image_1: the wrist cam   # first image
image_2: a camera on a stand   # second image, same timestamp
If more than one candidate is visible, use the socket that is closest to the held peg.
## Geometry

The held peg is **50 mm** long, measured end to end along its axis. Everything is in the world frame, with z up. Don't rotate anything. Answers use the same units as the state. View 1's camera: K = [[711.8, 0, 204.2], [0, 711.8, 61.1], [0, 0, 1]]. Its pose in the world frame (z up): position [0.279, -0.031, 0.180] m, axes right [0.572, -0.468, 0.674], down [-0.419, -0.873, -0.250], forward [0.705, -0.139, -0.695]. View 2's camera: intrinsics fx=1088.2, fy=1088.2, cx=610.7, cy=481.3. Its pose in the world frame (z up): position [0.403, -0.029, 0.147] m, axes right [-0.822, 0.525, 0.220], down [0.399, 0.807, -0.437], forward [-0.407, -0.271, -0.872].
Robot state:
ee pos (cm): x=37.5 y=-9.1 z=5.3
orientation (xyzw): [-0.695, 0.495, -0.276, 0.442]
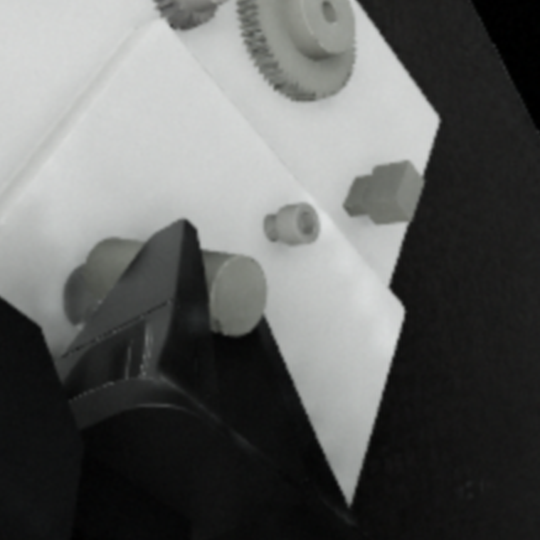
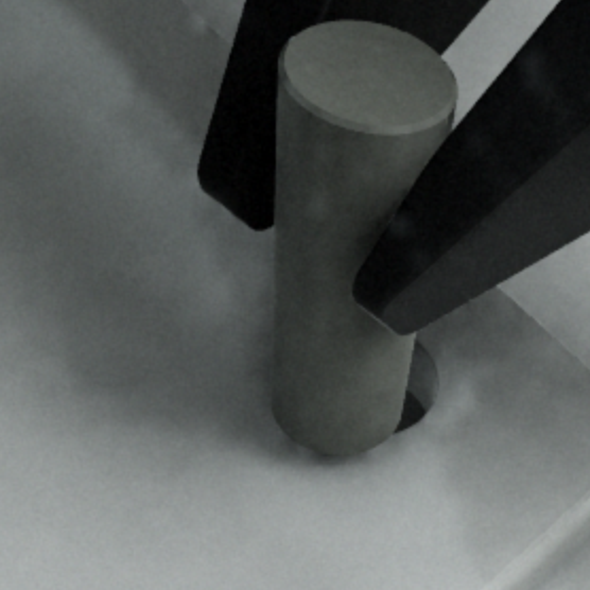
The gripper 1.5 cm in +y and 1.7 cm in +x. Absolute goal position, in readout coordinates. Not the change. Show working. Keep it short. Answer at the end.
Now at x=37.5 y=-9.1 z=5.3
Move by x=1.7 y=1.5 z=0.0
x: 37.5 + 1.7 = 39.2
y: -9.1 + 1.5 = -7.6
z: 5.3 + 0.0 = 5.3
Answer: x=39.2 y=-7.6 z=5.3
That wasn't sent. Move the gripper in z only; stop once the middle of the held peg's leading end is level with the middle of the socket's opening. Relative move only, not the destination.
x=0.0 y=0.0 z=-0.3
